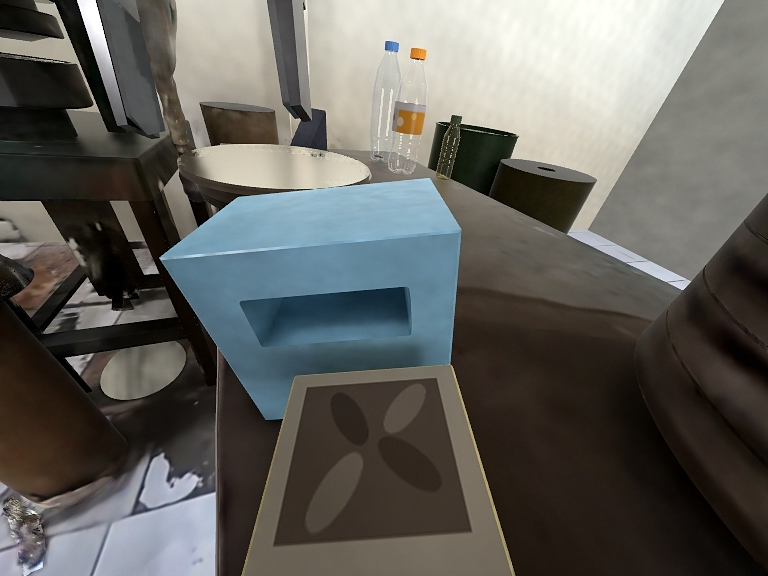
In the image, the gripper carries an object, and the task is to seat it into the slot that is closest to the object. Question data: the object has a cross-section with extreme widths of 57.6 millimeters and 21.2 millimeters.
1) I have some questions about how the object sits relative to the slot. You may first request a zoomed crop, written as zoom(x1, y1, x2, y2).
zoom(200, 146, 630, 576)
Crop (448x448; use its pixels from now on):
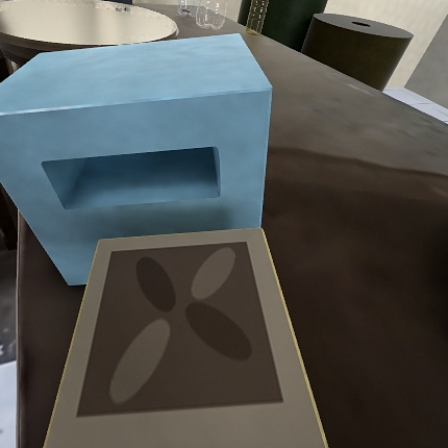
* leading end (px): [182, 249]
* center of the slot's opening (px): [135, 180]
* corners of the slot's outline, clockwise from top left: [39, 161], [219, 146], [221, 197], [64, 209]
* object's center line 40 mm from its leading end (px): [185, 388]
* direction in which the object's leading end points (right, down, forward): [-0.04, -0.59, 0.81]
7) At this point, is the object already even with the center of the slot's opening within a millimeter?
no
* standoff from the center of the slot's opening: 13 mm
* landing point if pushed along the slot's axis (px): [182, 221]
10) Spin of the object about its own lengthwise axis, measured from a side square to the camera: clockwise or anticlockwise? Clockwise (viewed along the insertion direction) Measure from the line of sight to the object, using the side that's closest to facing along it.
anticlockwise
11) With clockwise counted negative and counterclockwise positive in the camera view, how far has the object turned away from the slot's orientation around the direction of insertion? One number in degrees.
-2°
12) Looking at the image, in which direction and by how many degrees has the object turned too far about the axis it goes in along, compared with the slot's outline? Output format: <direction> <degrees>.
clockwise 2
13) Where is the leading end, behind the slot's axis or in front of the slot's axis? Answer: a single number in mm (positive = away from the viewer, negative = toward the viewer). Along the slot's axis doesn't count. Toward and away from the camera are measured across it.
21
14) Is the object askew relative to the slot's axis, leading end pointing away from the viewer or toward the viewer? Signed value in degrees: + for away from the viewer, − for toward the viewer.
0
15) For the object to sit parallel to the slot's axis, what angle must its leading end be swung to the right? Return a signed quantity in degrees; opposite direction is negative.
1
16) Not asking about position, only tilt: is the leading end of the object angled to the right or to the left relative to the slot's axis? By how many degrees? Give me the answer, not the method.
left, 1 deg
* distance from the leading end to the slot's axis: 28 mm
